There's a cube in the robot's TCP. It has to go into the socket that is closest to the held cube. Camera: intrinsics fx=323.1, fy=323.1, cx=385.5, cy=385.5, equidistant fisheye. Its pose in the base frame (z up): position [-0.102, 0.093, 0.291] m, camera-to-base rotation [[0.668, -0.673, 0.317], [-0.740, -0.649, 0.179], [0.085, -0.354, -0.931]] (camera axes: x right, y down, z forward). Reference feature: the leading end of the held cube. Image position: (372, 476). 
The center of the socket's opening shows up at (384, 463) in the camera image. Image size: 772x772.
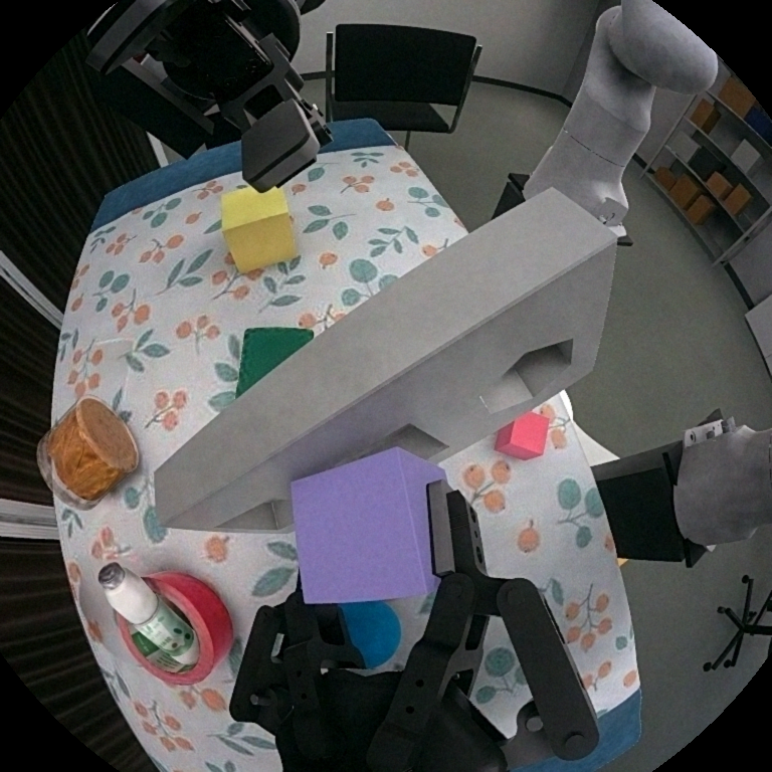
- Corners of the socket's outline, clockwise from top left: (306, 479), (409, 422), (449, 446), (367, 489)
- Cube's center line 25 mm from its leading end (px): (382, 533)
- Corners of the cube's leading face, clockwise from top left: (289, 481), (397, 445), (445, 469), (356, 496)
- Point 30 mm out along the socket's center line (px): (408, 524)
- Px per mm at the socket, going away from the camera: 0.7
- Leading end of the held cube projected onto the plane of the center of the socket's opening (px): (368, 465)
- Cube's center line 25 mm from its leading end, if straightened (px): (392, 530)
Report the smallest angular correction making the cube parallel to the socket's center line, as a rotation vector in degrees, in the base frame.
[-1, 3, 9]
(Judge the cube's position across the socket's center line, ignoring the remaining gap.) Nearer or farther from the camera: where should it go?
farther
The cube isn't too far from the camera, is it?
No, it isn't.
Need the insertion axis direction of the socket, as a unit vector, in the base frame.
[0.47, 0.85, -0.23]
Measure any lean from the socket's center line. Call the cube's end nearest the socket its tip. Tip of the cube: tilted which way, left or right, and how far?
10° to the right
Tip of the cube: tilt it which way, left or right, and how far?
10° to the left
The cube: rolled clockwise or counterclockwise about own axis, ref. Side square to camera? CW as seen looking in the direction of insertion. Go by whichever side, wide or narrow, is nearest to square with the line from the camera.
Counterclockwise
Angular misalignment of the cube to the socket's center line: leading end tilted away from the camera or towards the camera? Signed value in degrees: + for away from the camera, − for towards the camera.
-1
